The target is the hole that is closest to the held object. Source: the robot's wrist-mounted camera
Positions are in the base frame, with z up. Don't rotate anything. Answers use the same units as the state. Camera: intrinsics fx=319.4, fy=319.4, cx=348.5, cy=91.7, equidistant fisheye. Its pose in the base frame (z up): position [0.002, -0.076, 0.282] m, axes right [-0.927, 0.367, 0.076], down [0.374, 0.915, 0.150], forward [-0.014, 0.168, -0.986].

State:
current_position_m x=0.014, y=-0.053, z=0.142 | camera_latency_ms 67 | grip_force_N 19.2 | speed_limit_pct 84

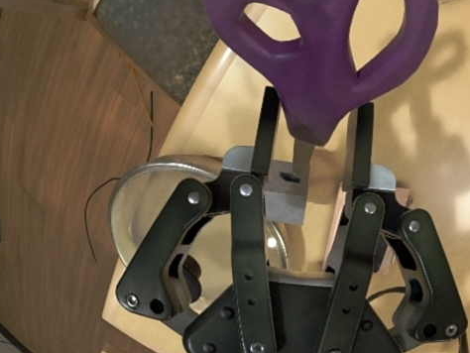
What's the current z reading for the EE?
0.142
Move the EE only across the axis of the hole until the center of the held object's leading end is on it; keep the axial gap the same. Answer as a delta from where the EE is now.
x=0.004, y=-0.005, z=-0.003
